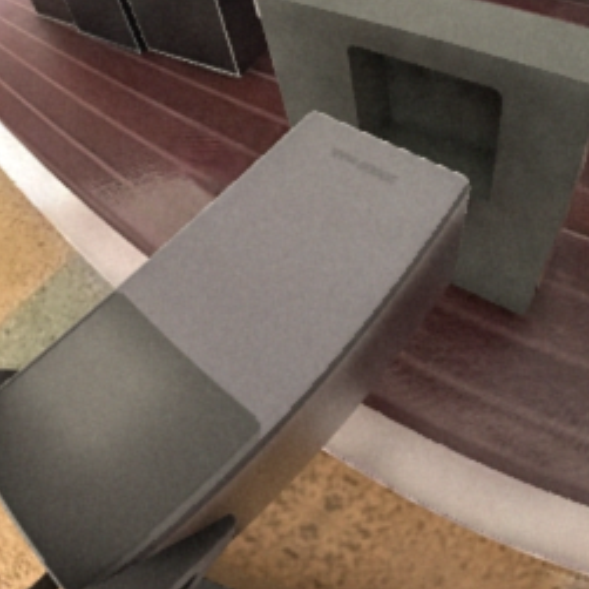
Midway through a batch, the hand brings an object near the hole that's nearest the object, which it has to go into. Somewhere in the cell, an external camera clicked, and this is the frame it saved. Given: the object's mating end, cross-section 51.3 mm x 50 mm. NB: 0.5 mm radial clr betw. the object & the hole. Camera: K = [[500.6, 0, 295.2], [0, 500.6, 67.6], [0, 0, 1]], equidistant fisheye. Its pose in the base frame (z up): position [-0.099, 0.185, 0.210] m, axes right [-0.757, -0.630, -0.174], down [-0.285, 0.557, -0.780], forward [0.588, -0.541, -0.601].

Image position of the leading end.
(389, 195)
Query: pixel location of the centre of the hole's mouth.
(421, 128)
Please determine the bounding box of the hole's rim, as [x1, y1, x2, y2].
[345, 42, 503, 205]
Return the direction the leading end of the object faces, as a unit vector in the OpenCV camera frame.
[0.64, -0.54, 0.55]
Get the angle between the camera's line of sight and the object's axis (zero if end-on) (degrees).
60°
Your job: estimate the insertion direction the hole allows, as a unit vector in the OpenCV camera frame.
[0.63, -0.56, 0.54]
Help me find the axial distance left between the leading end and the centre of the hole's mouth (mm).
25 mm
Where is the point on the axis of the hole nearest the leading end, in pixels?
(379, 181)
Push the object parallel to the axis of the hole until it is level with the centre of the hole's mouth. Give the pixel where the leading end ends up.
(430, 141)
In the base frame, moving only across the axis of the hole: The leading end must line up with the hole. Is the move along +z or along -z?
+z
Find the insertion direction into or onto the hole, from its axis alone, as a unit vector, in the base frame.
[0.00, -1.00, 0.00]
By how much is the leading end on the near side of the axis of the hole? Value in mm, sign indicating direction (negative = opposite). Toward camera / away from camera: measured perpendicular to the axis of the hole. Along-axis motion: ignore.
-3
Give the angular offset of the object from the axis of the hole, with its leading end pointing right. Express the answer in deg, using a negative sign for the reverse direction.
+1
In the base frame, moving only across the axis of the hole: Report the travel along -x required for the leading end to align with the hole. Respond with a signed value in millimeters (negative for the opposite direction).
-3
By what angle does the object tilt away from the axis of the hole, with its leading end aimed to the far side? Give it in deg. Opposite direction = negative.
+1
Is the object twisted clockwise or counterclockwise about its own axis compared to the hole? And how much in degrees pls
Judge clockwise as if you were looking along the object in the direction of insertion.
Clockwise, 2°
